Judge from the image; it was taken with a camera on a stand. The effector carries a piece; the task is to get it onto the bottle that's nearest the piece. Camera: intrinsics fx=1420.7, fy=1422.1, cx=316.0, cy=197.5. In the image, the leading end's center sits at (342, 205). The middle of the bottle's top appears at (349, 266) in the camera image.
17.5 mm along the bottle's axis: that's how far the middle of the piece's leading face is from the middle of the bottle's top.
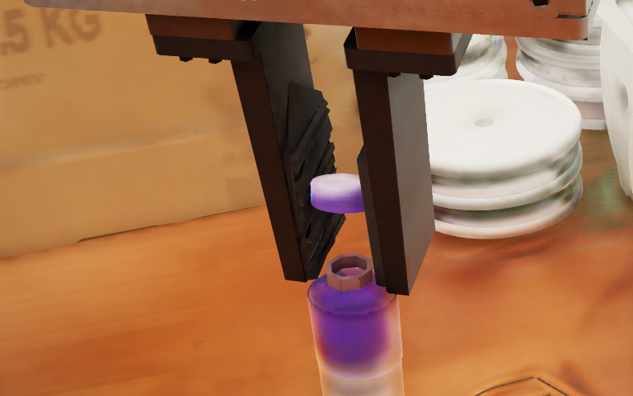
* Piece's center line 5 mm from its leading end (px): (342, 188)
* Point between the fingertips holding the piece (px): (360, 251)
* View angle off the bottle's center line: 57°
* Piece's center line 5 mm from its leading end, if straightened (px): (341, 189)
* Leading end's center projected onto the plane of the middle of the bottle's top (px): (348, 259)
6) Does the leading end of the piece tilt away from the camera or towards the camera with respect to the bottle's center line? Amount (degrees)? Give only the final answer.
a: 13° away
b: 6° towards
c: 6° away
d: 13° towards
d
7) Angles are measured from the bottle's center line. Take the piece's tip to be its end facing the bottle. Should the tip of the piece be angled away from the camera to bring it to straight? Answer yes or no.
yes
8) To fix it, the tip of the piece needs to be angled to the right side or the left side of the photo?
It needs to be angled to the right side.
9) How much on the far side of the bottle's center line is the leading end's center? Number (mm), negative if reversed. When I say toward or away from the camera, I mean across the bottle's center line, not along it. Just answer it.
+3.5
